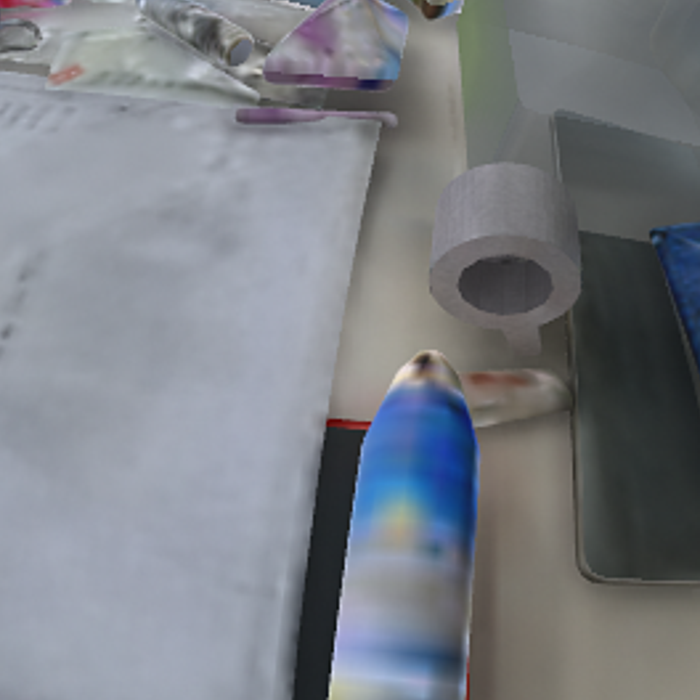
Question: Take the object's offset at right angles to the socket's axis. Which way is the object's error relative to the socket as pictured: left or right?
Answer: Left
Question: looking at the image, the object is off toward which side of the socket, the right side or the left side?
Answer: the left side
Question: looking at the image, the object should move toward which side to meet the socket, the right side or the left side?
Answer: the right side
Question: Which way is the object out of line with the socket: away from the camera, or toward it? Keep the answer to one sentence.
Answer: It is out of line toward the camera.
